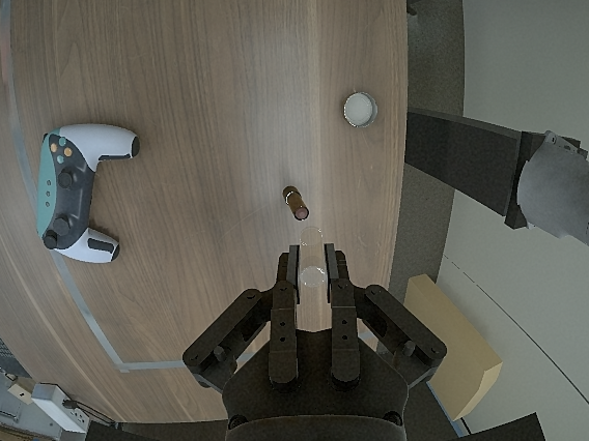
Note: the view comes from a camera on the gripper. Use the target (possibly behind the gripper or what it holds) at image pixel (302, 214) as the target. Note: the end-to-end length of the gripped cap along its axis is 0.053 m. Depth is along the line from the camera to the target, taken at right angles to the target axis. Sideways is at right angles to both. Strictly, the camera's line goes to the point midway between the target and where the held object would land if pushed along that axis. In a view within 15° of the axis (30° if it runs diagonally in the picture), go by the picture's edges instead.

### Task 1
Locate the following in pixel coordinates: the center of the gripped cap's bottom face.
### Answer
(311, 235)
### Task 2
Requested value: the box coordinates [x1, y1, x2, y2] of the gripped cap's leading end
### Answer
[299, 225, 322, 245]
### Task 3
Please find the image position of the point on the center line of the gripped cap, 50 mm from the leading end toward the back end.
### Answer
(312, 274)
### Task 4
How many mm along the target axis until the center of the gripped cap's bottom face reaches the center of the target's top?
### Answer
46.7 mm
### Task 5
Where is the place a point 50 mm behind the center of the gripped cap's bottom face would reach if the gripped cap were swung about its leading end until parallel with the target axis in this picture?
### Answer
(330, 271)
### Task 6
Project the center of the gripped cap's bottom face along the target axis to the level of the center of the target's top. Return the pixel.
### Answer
(298, 212)
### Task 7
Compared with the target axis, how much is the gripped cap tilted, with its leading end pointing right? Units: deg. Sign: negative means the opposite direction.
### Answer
13
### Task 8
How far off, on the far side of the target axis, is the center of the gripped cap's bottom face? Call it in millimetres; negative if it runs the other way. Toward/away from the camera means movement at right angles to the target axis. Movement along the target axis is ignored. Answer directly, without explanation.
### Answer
-3.8
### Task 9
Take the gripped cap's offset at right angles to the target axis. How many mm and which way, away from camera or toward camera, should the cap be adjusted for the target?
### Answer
3.8 mm away from the camera.
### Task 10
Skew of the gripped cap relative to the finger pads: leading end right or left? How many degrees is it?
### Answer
left, 1 degree
